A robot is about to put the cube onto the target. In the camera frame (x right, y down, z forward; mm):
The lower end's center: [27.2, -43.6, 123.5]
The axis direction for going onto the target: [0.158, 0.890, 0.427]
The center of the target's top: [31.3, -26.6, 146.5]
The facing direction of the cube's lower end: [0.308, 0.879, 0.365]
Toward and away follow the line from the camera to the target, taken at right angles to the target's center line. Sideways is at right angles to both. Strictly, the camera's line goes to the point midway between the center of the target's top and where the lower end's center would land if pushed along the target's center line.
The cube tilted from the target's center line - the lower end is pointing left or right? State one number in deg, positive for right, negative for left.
9
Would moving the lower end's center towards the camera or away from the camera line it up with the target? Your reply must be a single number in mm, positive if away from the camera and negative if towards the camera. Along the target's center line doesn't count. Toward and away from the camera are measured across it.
13.2
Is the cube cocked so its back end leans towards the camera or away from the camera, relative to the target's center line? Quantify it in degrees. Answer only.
1° away
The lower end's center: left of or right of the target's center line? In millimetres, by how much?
2.3 mm right
